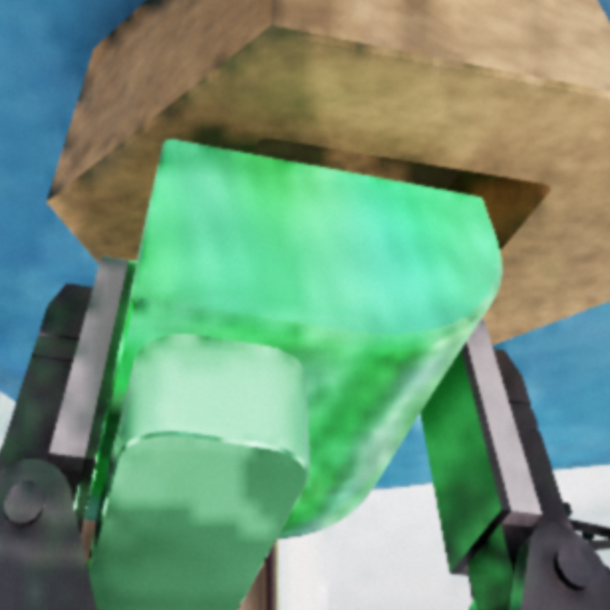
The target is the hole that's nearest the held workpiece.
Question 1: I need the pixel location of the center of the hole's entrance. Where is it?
[358, 251]
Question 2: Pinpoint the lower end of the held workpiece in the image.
[284, 280]
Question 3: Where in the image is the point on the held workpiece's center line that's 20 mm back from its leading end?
[285, 370]
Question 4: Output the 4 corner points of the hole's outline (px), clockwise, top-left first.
[259, 134], [556, 185], [429, 336], [199, 304]
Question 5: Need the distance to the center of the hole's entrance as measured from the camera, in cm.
17.2 cm
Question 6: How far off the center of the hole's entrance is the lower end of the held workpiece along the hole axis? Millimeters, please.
12.9 mm
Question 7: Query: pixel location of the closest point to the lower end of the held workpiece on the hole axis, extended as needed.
[362, 305]
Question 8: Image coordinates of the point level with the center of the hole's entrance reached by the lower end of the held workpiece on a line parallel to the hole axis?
[284, 227]
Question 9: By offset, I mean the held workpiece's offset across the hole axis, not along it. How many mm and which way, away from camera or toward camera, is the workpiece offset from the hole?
10.7 mm toward the camera.
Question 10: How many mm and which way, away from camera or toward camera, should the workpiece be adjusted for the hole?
10.7 mm away from the camera.
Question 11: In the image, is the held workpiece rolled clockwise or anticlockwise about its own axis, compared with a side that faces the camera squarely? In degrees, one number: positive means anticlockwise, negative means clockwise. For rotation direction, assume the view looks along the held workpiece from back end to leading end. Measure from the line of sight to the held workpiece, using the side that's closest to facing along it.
-15
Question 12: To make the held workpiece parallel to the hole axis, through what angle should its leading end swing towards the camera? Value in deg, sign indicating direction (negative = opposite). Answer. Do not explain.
+9
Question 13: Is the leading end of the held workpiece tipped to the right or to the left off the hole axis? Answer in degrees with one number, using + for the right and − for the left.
-1
